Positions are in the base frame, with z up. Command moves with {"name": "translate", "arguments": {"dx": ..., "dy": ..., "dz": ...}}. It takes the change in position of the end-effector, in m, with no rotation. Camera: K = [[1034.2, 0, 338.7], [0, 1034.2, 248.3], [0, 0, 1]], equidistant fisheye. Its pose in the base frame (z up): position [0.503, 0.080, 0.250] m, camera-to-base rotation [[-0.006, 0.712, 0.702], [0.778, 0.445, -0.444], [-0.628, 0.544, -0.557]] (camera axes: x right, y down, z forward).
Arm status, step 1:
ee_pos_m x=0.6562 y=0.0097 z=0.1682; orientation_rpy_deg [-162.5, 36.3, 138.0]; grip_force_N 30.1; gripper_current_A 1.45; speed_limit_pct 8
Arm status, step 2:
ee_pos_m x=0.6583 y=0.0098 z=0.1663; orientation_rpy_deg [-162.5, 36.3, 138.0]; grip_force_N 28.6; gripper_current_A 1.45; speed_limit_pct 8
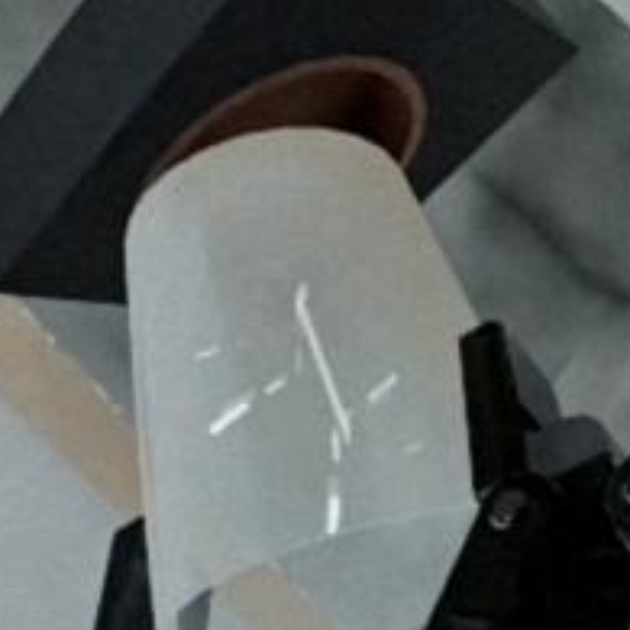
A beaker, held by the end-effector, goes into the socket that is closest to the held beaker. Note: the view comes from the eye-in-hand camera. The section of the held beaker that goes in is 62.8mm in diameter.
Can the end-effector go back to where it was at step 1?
{"name": "translate", "arguments": {"dx": -0.0021, "dy": -0.0001, "dz": 0.0019}}

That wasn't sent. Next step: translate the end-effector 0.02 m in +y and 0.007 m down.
{"name": "translate", "arguments": {"dx": 0.0000, "dy": 0.0200, "dz": -0.0070}}
